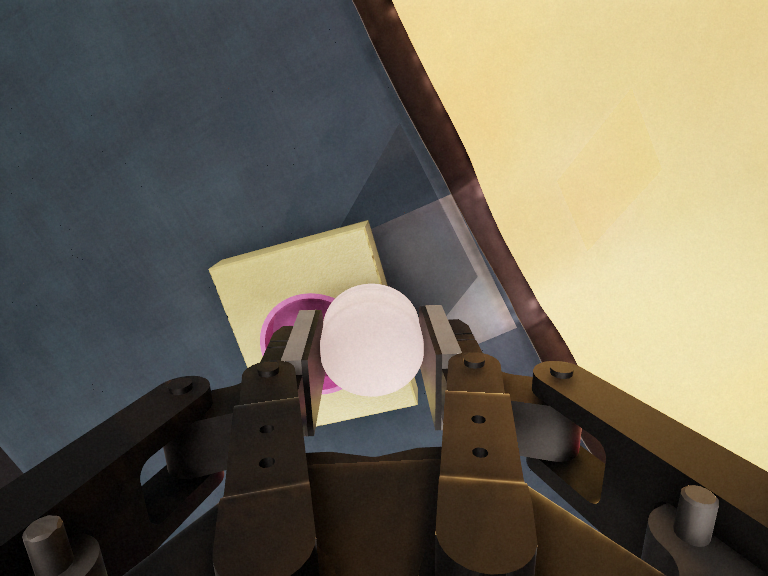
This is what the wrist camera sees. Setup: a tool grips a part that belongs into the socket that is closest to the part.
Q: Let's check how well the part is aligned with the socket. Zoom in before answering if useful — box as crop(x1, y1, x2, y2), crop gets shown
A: crop(240, 100, 570, 430)
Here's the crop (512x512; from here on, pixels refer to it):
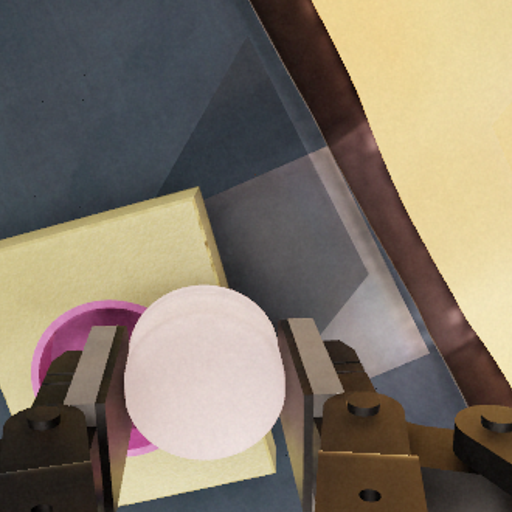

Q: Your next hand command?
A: Tilt the part's back end 6° left, pivoting on its leading end. Shift the part 0.0163 m left and 0.0143 m farther from the camera. Then guide it straight in.

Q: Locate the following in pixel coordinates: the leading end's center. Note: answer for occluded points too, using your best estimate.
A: [203, 355]

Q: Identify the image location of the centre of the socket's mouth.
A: [115, 381]

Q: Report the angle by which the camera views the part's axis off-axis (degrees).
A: 25°

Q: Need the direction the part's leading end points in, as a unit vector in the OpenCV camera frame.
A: [-0.04, -0.34, 0.94]

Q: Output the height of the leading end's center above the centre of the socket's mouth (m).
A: 0.0031 m

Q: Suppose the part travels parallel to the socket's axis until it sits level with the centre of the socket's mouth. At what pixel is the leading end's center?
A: [205, 349]
